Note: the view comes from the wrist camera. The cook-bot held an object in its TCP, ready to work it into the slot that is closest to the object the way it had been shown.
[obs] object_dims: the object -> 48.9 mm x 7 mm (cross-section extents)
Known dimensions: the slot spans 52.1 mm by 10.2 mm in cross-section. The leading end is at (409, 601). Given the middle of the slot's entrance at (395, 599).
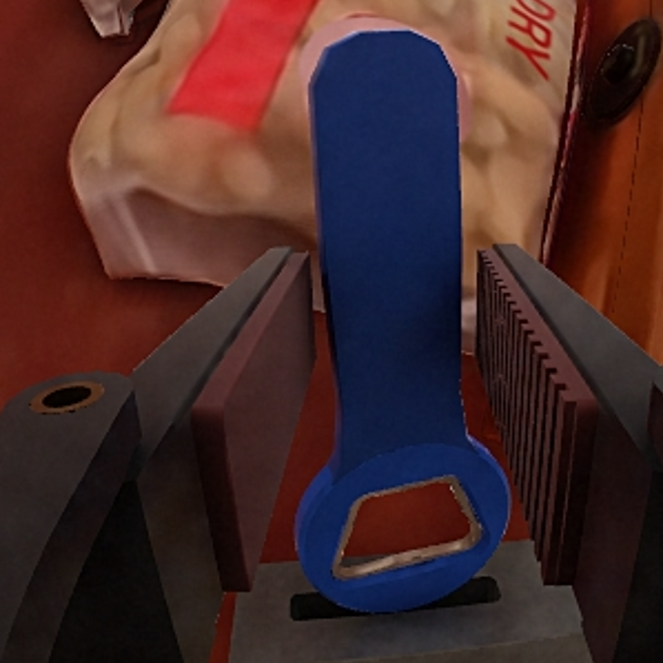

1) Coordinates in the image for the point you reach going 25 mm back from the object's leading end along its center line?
(405, 524)
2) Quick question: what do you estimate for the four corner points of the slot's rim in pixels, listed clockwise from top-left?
(289, 594), (493, 575), (503, 600), (289, 621)
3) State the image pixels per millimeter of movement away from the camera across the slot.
2.6
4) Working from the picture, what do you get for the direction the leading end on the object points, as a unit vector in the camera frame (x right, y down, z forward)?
[0.04, 0.86, 0.50]
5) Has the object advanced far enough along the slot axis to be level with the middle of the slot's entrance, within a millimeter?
Yes
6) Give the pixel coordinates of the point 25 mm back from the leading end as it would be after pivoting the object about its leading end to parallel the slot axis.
(407, 517)
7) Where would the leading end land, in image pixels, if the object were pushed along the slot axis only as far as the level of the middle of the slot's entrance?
(409, 603)
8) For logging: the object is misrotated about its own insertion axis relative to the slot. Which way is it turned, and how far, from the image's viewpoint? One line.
counterclockwise 11 degrees
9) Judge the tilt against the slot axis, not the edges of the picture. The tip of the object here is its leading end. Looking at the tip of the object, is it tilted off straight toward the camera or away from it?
Away
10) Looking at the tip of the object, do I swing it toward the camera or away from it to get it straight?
Toward
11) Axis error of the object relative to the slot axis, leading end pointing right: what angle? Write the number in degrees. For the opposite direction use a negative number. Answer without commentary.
1
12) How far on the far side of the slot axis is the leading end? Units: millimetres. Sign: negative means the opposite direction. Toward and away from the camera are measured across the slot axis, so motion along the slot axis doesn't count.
-2.0
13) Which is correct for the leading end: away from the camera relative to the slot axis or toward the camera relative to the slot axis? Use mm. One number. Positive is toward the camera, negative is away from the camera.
2.0
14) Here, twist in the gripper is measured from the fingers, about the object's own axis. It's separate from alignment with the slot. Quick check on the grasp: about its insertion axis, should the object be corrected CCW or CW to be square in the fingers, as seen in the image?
CW
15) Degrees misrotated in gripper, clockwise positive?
-17°
